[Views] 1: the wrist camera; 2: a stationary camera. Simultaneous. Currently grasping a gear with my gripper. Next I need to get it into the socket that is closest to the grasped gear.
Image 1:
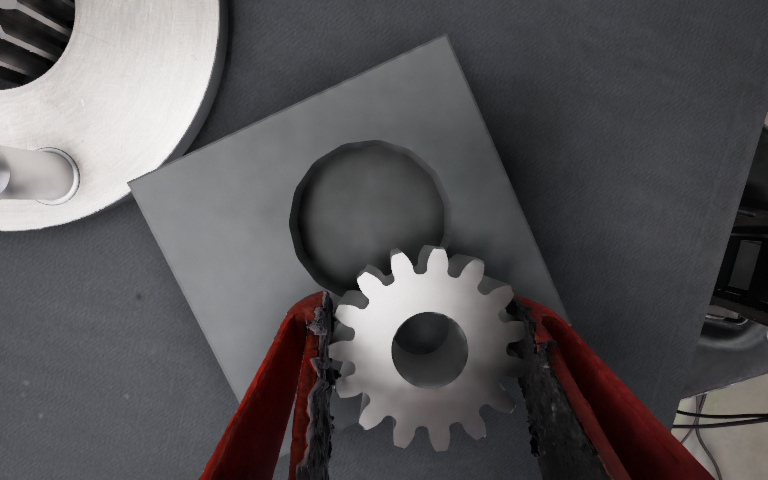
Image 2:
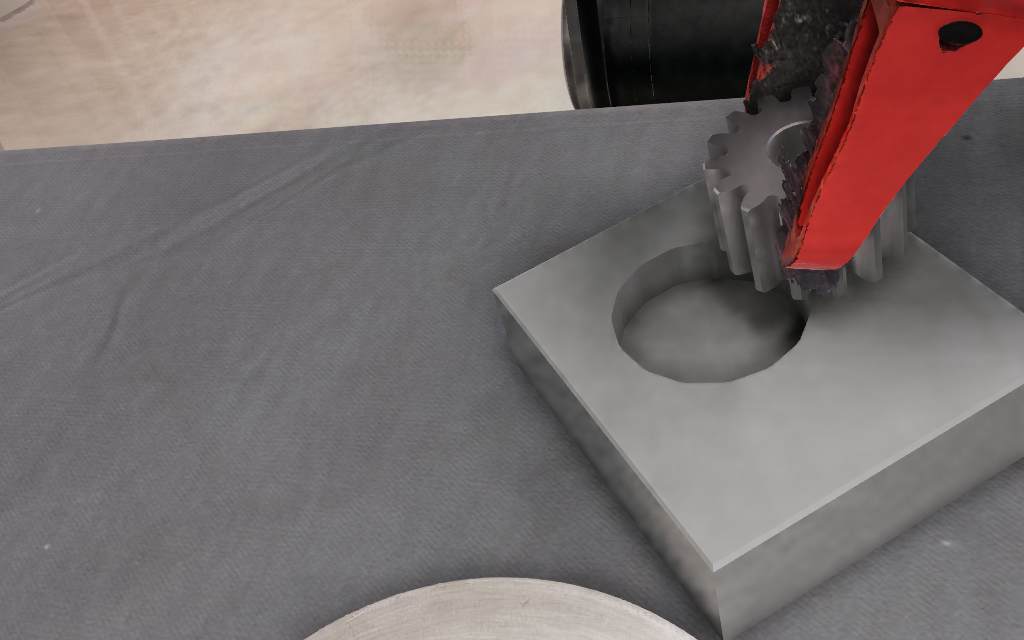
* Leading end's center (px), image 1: (420, 325)
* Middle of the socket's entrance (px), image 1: (371, 222)
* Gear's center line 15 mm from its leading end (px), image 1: (425, 338)
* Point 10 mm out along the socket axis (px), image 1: (370, 224)
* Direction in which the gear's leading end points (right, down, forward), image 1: [0.00, 0.00, 1.00]
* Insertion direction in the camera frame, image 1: [-0.02, -0.09, 1.00]
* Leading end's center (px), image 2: (814, 230)
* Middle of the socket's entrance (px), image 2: (708, 308)
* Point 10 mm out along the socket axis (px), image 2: (704, 276)
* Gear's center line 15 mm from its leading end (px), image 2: (808, 181)
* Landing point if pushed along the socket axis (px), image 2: (814, 247)
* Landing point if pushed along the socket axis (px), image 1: (418, 320)
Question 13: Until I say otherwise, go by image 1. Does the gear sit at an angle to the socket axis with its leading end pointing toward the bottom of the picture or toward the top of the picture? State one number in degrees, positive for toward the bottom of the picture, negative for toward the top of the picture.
4.8
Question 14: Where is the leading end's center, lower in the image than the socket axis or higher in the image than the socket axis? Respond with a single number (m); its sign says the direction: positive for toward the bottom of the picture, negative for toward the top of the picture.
0.0268
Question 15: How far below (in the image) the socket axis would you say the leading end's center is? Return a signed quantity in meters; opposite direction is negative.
0.0268
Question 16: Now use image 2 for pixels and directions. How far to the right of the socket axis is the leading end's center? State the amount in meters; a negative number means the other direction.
0.0243
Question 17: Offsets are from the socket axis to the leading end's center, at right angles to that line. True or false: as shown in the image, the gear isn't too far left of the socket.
True
